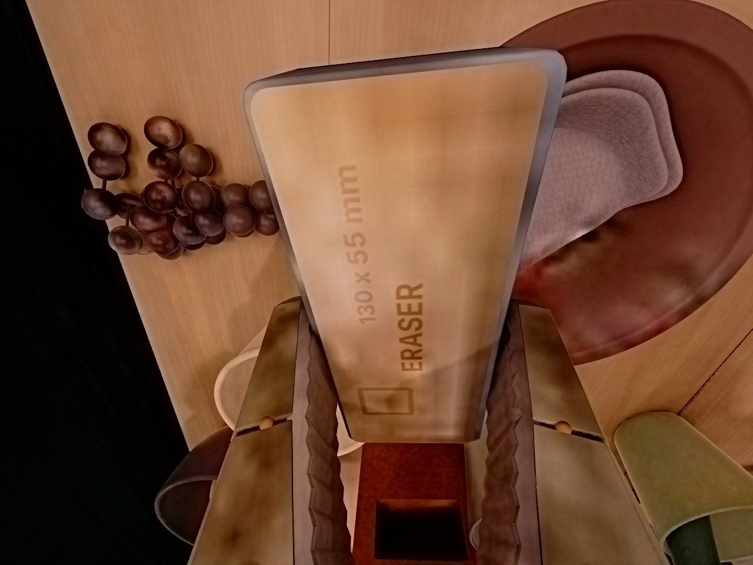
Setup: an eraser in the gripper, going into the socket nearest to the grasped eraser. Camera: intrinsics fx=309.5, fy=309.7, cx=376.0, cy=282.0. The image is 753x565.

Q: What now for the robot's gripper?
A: Swing the eraser's rear end 8° further from the camera, pivoting on its leading end. Move the eraser 5.9 mm further from the camera. Then guide it straight in.
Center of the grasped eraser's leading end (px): [412, 409]
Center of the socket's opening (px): [418, 527]
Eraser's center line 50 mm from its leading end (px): [408, 335]
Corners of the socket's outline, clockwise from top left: [376, 499], [458, 499], [468, 561], [373, 558]
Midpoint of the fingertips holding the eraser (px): [407, 310]
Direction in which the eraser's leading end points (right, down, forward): [0.09, 0.79, 0.61]
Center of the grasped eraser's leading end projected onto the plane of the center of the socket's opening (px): [418, 538]
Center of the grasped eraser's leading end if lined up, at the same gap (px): [412, 399]
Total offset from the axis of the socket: 5.9 mm
